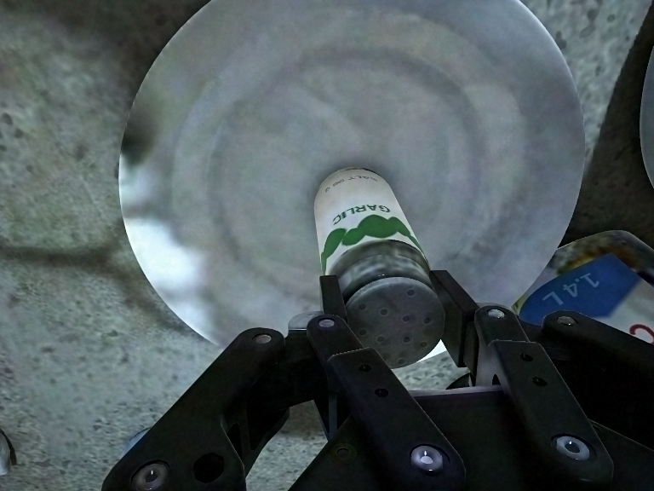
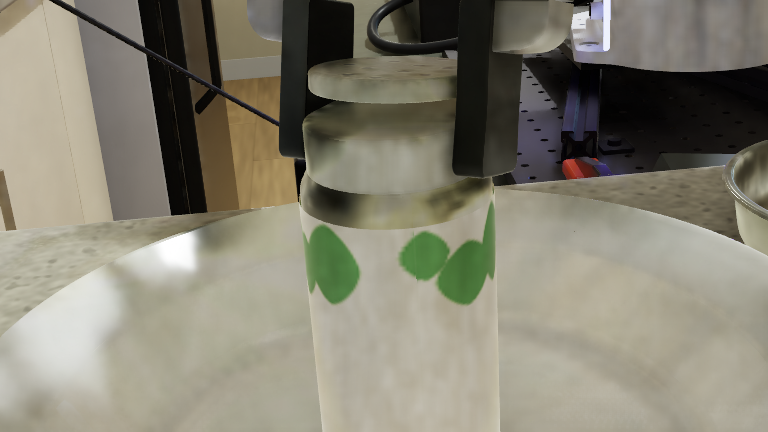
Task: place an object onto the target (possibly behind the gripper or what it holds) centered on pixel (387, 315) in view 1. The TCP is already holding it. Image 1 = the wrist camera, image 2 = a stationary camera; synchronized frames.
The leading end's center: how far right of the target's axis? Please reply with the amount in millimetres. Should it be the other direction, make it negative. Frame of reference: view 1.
0.5
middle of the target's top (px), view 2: x=391, y=113
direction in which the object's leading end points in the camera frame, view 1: [-0.08, -0.44, 0.89]
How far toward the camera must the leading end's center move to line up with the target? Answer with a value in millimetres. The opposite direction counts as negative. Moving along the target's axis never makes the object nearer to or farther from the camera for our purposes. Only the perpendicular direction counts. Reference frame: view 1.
-2.0
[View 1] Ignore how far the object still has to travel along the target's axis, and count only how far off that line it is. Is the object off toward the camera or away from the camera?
toward the camera
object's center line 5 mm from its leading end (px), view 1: x=393, y=329
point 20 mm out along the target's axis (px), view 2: x=386, y=25
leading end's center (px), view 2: x=394, y=88
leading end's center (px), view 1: x=390, y=321
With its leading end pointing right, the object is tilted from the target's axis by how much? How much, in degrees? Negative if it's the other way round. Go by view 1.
-2
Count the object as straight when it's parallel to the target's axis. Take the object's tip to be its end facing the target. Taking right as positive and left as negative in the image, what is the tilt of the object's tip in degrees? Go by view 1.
-2°
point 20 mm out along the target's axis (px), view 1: x=399, y=355
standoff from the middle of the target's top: 5.1 mm
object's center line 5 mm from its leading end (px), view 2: x=393, y=66
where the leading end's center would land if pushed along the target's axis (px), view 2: x=395, y=110
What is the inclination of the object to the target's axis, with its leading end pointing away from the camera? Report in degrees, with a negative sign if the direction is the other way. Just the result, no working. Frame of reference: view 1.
6
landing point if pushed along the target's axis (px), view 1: x=387, y=311
